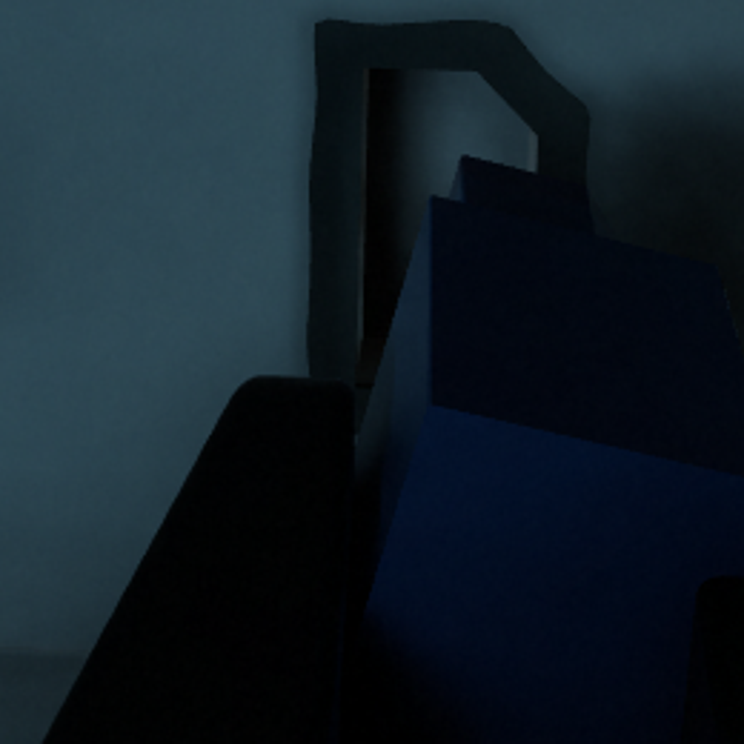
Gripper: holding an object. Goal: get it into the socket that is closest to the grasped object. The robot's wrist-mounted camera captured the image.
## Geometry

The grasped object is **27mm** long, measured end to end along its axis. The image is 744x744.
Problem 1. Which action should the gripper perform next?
Swing the object's rear end 13.3° up in the image, pivoting on its leading end. Move the object 2.1 mm left. Then guide it straight in.
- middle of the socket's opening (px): [447, 233]
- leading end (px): [495, 338]
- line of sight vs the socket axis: 11.4°
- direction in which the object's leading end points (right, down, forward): [-0.05, -0.39, 0.92]
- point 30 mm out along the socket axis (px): [449, 373]
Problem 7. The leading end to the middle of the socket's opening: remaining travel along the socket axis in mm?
Unclear when looking along the axis: probably 16 to 28 mm. A look from the side would help.
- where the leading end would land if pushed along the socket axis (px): [484, 234]
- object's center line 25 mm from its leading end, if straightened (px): [514, 524]
